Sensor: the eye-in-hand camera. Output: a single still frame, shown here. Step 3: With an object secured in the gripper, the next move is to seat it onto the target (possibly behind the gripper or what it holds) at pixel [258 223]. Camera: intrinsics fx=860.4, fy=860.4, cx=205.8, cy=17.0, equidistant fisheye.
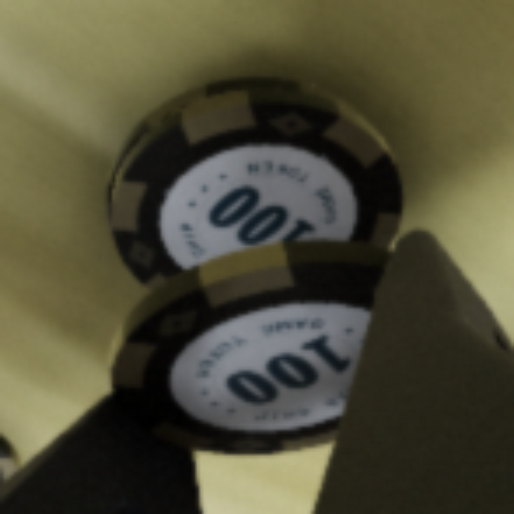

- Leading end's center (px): (283, 351)
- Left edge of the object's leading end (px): (114, 375)
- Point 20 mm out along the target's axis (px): (273, 335)
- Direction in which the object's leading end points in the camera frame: [-0.09, -0.54, 0.83]
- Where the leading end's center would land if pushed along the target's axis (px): (265, 225)
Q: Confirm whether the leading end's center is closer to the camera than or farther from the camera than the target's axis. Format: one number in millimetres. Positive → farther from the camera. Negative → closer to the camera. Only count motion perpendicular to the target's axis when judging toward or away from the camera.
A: 0
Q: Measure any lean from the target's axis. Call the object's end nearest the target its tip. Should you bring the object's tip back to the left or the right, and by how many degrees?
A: The right, 2.1°
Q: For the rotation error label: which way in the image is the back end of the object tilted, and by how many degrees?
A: Right, 2.1°
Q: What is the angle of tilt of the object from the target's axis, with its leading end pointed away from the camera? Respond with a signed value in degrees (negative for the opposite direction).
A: -4.6
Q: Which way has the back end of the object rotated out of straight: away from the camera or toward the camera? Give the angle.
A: Away from the camera, 4.6°
